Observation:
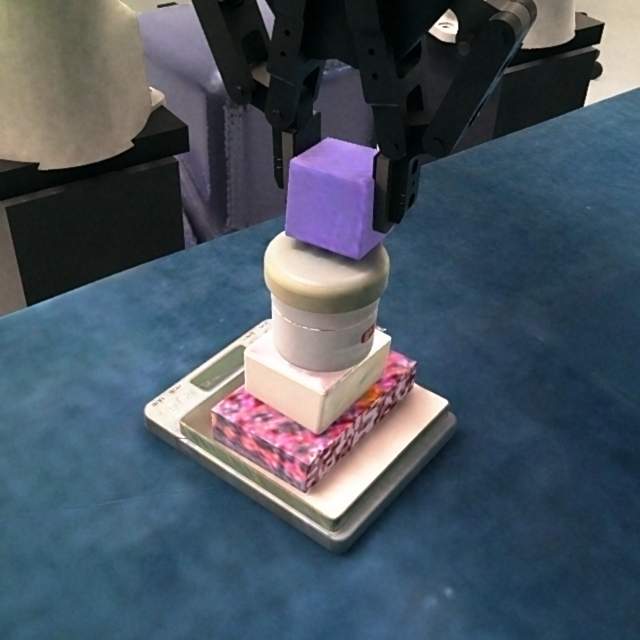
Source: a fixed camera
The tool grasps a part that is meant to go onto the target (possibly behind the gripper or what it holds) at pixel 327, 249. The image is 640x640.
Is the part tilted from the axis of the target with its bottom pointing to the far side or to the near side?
near side
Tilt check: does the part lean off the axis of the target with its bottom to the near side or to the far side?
near side
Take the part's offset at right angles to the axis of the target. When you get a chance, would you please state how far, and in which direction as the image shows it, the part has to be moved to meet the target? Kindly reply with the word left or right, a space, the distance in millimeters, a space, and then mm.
left 4.6 mm
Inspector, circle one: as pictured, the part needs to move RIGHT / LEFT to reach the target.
Left
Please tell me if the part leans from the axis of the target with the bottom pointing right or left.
left
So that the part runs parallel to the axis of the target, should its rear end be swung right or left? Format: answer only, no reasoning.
left
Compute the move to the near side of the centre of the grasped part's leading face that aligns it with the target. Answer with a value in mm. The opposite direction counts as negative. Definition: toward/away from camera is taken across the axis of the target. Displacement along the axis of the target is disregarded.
8.8
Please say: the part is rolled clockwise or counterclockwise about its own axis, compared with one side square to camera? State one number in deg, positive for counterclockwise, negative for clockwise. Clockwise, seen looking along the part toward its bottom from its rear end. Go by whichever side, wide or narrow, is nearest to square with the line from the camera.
-23
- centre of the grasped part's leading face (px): (338, 233)
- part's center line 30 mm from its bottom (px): (345, 169)
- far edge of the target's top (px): (329, 220)
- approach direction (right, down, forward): [-0.04, 0.79, 0.62]
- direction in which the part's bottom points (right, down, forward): [-0.09, 0.84, 0.54]
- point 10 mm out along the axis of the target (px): (328, 230)
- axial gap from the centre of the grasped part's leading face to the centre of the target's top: 3.1 mm
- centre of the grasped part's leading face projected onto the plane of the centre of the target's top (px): (338, 239)
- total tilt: 6 deg
